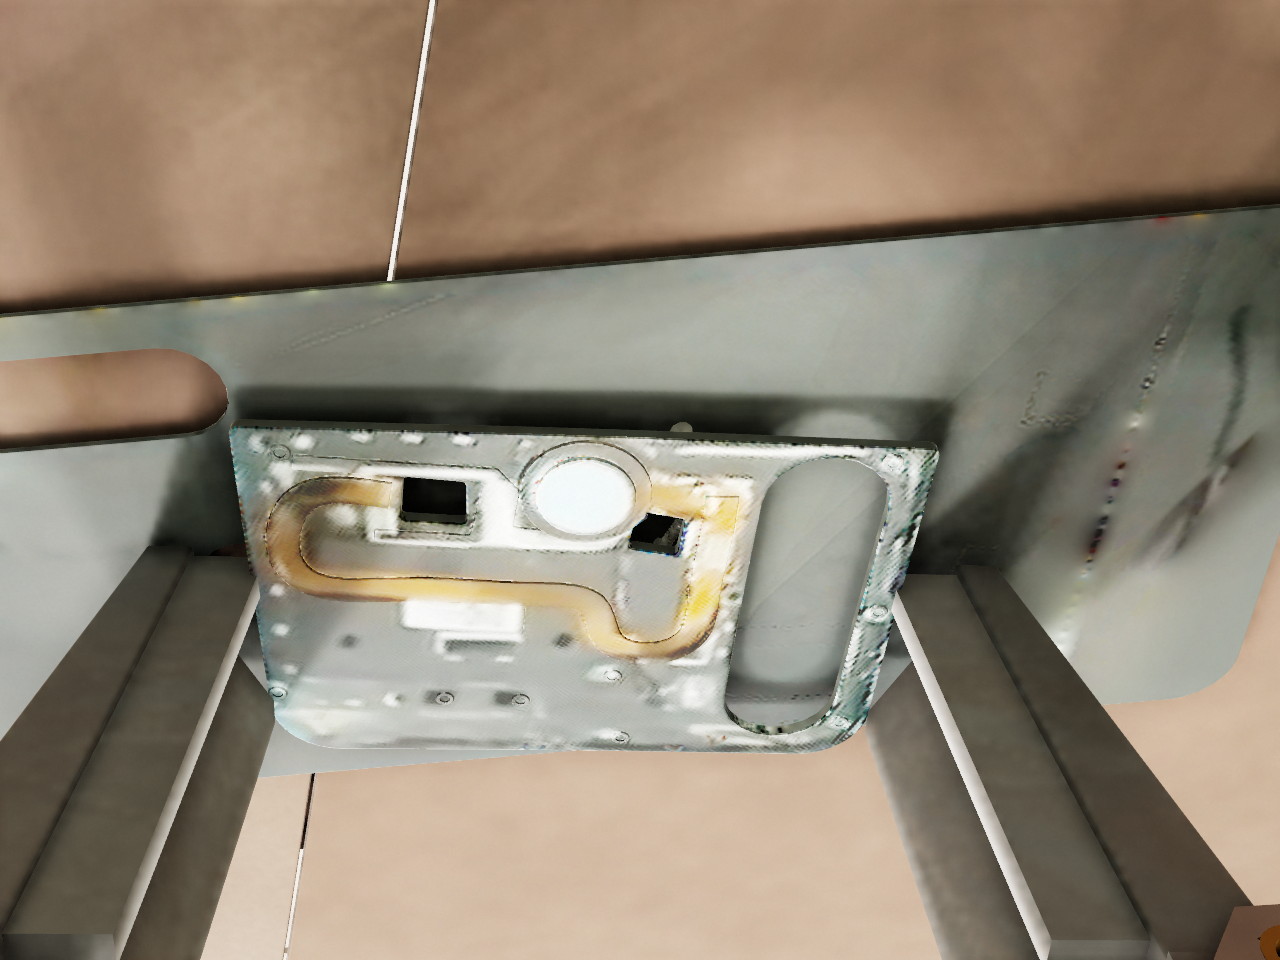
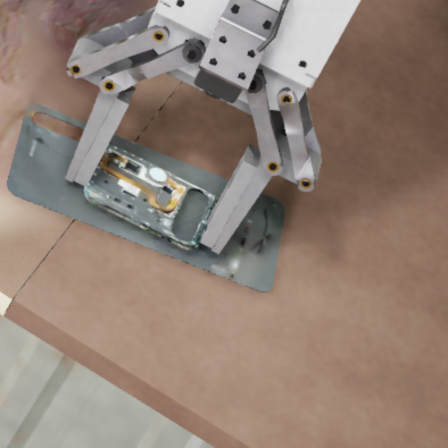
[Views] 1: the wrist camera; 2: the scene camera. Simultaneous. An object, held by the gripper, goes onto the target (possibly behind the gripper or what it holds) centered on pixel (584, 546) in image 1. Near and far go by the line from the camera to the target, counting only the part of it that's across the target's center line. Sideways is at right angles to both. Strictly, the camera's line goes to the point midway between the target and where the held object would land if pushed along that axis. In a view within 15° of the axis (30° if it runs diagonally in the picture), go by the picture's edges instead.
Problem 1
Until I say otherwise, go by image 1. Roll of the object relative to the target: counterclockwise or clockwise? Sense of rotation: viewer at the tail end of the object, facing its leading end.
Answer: clockwise
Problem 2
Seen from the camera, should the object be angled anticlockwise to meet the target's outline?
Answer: Yes
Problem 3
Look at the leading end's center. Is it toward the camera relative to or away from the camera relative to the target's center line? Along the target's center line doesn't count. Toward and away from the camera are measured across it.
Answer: away
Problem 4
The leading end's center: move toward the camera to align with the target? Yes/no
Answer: yes
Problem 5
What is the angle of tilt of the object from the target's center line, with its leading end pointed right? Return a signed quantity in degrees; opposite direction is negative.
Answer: 1
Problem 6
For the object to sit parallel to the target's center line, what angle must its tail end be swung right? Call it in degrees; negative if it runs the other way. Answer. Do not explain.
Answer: 1
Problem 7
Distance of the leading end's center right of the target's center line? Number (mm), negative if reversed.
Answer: -1
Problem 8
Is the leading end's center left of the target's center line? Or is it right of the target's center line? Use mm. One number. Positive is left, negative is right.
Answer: 1
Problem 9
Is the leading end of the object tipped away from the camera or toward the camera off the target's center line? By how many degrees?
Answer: away, 1 degree
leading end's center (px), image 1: [581, 600]
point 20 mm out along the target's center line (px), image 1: [590, 690]
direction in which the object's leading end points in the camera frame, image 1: [-0.04, -0.64, 0.77]
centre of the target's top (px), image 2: [149, 197]
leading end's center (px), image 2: [149, 197]
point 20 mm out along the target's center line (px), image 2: [163, 174]
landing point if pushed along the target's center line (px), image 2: [146, 202]
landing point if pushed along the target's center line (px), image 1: [580, 575]
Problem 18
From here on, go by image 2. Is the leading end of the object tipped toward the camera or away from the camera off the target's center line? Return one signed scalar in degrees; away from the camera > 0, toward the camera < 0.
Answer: -1
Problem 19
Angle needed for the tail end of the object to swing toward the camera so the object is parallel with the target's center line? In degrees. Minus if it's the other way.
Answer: 1
